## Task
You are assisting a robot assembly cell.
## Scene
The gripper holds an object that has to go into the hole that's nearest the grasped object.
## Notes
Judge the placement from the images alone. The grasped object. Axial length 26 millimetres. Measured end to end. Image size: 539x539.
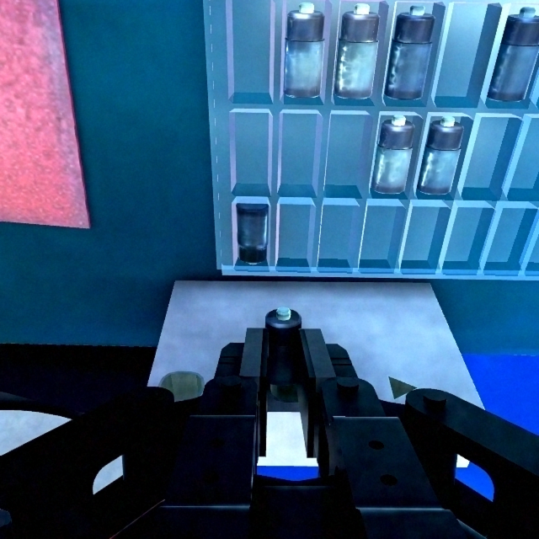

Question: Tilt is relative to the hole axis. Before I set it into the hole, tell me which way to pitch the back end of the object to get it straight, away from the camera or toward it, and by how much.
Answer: Toward the camera by 6°
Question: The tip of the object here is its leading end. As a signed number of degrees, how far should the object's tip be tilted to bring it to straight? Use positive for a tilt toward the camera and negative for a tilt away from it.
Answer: -6°
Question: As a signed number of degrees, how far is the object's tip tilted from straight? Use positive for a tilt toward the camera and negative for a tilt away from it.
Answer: +6°
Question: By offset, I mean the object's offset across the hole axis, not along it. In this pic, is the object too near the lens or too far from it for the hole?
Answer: Too far
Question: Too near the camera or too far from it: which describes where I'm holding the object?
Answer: Too far from it.
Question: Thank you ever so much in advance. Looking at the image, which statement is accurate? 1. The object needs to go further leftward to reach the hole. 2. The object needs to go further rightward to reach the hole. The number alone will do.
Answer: 2
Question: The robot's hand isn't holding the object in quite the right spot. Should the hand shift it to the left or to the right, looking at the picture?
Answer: It should shift it to the right.
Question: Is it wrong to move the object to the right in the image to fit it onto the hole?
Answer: No
